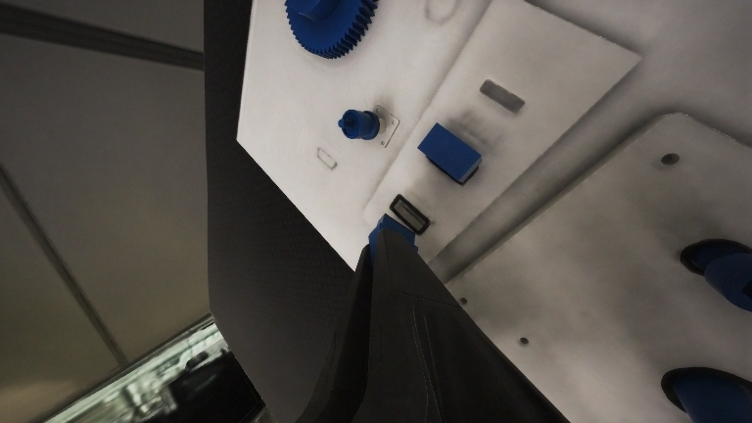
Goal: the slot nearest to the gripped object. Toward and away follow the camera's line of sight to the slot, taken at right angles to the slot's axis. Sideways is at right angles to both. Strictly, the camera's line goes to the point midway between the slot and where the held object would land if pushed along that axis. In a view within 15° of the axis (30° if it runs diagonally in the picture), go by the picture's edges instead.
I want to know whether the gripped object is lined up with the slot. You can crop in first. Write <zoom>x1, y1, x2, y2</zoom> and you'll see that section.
<zoom>340, 160, 440, 260</zoom>
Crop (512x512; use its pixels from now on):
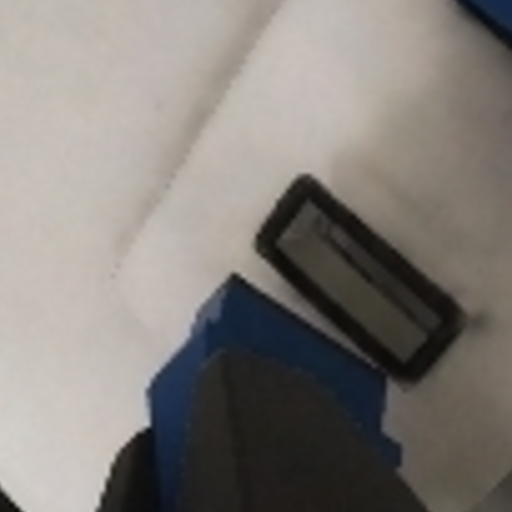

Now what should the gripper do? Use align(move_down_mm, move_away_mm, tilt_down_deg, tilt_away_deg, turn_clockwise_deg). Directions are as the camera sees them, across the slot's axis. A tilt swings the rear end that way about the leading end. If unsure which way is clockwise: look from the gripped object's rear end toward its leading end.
align(-1.9, -0.2, -26, 5, -6)

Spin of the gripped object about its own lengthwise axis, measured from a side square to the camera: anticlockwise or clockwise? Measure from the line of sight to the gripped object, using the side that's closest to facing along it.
Clockwise
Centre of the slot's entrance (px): [354, 281]
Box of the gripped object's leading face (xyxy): [196, 271, 388, 411]
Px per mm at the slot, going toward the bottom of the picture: 9.3
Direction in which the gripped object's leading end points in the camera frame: [0.22, -0.56, 0.80]
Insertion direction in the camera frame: [0.56, -0.26, 0.79]
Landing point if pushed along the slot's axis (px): [362, 297]
